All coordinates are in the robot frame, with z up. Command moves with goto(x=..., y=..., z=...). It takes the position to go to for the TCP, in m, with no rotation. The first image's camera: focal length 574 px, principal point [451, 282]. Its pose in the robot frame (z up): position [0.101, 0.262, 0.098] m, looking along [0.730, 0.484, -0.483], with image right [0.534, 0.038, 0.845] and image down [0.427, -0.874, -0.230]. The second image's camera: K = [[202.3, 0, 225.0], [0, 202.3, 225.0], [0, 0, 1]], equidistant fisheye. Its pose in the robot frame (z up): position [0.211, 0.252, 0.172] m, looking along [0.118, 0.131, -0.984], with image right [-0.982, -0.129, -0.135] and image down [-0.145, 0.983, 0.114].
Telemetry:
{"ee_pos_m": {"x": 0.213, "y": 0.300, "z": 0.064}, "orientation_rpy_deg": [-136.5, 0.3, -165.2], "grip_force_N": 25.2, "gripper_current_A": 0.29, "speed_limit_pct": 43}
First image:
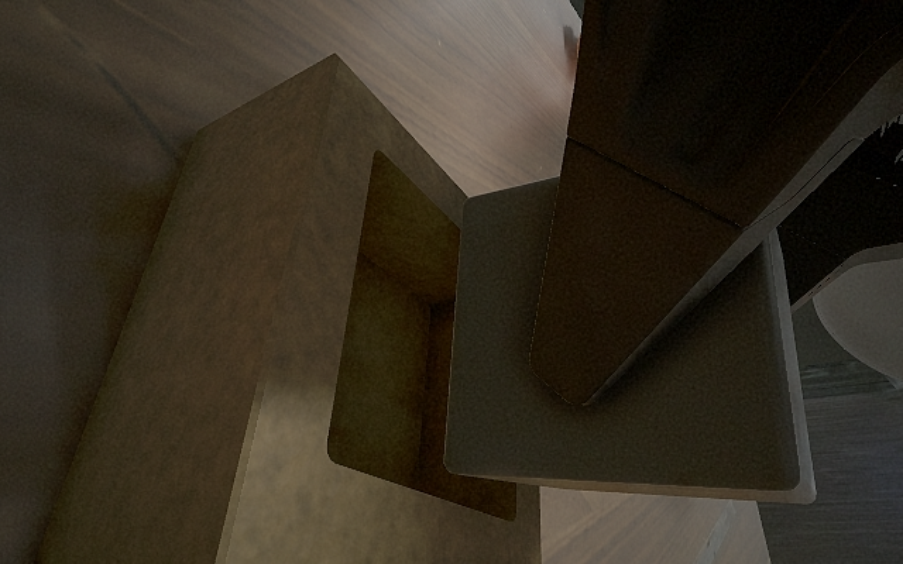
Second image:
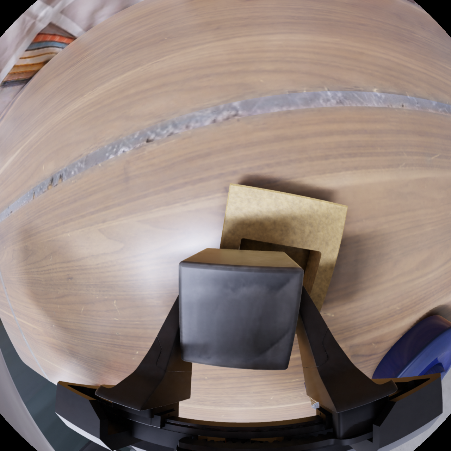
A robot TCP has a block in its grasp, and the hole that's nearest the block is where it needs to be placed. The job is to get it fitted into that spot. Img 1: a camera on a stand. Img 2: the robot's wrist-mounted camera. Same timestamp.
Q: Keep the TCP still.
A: goto(x=0.213, y=0.300, z=0.064)
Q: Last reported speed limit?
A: 43%
